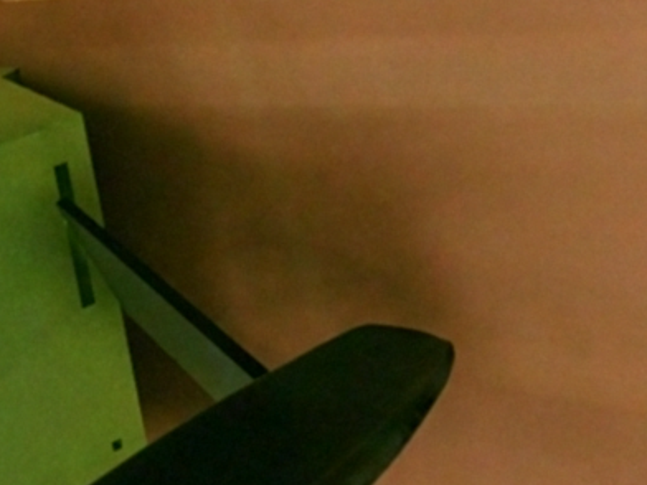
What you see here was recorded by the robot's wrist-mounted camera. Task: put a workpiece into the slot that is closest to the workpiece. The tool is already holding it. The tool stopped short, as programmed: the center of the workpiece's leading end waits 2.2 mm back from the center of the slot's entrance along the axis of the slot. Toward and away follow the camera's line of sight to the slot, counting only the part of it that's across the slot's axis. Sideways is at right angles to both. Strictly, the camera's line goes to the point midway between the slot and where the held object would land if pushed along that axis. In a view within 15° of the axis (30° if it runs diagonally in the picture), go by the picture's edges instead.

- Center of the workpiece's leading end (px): [92, 251]
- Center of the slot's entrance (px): [74, 235]
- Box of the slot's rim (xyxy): [53, 161, 95, 309]
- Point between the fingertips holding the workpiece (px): [418, 444]
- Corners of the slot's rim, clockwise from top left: [53, 166], [67, 161], [95, 303], [82, 309]
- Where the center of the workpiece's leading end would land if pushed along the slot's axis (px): [86, 247]
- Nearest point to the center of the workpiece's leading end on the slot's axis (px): [80, 239]
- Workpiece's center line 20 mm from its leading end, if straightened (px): [153, 294]

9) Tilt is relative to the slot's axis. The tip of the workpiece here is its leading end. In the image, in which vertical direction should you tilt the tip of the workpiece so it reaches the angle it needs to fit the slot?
Down

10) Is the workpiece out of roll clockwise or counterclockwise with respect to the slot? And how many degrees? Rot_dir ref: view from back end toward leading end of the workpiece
21° counterclockwise

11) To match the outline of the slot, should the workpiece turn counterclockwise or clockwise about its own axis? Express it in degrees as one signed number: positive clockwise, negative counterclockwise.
+21

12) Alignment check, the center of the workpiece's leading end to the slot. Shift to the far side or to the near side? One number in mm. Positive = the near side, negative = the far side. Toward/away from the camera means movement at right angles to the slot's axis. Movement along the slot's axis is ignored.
+3

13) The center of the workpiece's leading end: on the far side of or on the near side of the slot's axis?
Far side

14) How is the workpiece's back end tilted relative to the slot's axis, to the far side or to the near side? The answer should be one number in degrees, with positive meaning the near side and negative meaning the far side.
0
